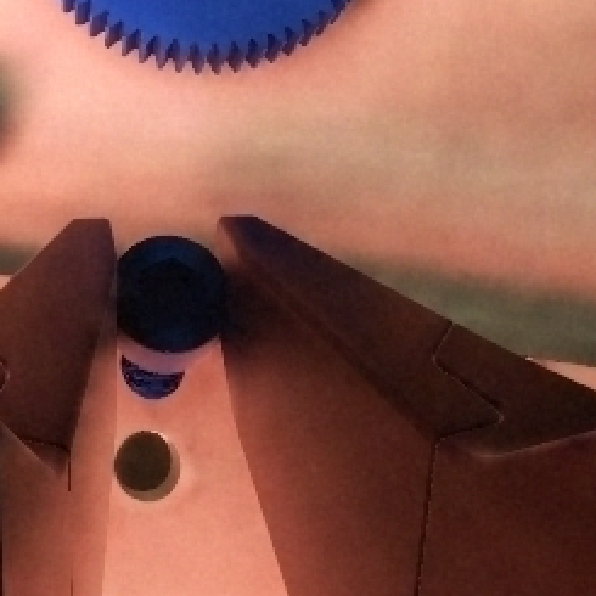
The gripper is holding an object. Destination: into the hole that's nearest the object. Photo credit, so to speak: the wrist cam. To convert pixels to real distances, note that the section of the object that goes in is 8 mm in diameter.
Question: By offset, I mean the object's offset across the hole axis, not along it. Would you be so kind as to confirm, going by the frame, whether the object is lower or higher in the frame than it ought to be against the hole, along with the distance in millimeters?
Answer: Higher, 12.6 mm

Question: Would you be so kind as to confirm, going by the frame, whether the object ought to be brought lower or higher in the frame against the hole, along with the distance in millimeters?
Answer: Lower, 12.6 mm

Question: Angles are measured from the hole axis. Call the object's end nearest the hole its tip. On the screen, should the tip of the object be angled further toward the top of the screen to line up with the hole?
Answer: Yes

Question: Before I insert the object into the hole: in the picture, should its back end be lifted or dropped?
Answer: Dropped
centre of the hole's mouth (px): [147, 465]
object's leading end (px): [152, 366]
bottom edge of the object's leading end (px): [153, 399]
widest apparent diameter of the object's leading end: 66 px
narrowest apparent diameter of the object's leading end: 63 px
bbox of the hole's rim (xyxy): [115, 431, 180, 500]
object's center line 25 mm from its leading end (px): [167, 300]

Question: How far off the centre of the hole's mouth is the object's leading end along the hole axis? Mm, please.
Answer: Hard to tell from nearly end-on: roughly 3 to 19 mm. A side view would help.
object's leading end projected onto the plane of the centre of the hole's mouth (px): [144, 369]
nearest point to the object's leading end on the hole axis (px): [156, 474]
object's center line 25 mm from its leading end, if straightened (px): [168, 359]
